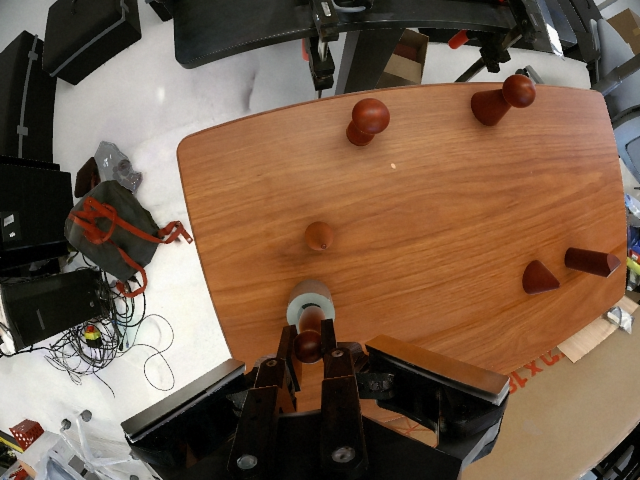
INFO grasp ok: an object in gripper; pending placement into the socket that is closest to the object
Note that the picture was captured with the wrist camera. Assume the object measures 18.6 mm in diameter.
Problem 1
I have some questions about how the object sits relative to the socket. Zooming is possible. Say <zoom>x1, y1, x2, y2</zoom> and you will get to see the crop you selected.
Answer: <zoom>280, 300, 380, 400</zoom>
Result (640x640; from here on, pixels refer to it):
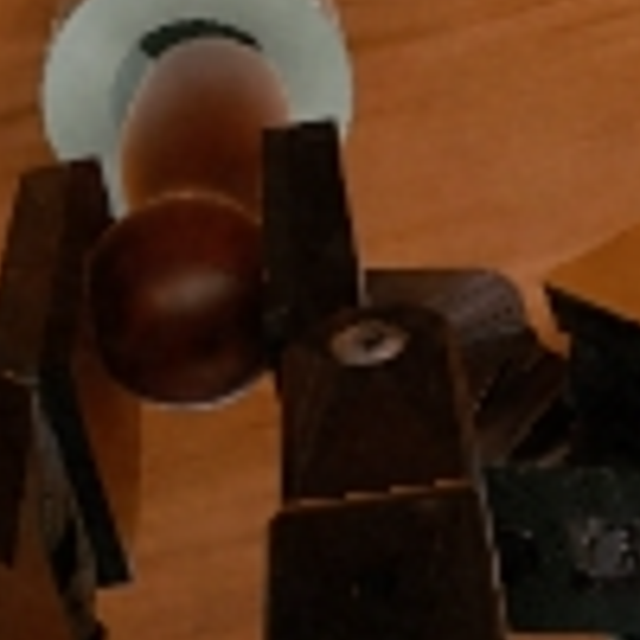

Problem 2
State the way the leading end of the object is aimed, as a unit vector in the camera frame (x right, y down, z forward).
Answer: [0.01, 0.01, 1.00]

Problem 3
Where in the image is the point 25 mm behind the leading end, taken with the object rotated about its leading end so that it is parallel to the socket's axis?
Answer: (215, 196)

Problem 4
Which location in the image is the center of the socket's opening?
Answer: (197, 101)

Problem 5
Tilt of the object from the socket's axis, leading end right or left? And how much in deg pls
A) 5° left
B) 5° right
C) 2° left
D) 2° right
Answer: D

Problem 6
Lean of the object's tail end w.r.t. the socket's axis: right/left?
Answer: Left

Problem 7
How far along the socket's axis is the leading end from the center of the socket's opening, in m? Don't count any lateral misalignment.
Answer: 0.0027 m

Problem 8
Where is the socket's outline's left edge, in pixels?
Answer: (110, 103)

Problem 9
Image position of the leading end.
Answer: (212, 109)

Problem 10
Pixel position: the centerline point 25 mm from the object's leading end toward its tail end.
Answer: (205, 171)

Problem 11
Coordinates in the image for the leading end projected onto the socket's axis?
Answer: (197, 110)

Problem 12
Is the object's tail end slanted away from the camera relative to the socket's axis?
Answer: No

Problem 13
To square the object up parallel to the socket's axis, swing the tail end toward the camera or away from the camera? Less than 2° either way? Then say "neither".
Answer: Away

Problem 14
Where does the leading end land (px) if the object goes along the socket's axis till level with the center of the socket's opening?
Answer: (212, 100)

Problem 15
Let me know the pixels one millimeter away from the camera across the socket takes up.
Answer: 7.9
